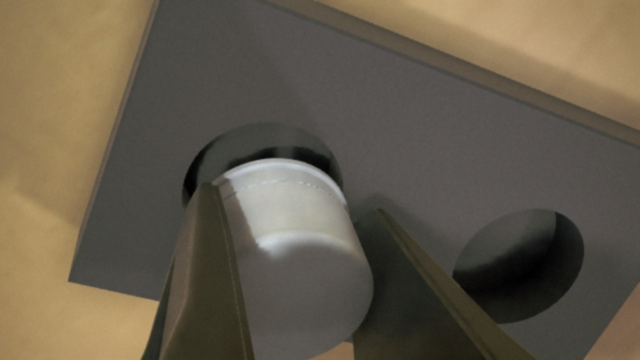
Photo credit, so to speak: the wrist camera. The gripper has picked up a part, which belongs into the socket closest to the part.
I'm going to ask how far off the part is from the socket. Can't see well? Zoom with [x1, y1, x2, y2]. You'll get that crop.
[80, 10, 430, 360]
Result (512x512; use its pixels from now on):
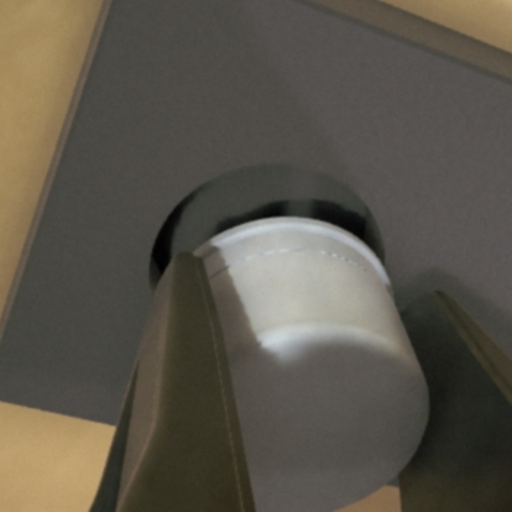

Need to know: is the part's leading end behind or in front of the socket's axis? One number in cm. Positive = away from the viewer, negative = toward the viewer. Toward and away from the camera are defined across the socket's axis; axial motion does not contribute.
0.34

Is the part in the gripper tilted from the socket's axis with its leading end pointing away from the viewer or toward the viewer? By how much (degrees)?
Toward, 5°

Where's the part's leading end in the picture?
(278, 315)

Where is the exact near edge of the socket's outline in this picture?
(245, 166)

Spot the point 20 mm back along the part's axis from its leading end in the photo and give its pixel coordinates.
(300, 413)

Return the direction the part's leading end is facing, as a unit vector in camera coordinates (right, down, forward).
[-0.19, -0.54, 0.82]

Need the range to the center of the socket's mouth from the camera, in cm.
14.1 cm

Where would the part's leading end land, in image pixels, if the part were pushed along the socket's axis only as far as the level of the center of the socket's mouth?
(272, 292)

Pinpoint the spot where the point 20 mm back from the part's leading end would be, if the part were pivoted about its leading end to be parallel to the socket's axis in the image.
(298, 402)

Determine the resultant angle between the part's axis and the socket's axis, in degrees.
5°
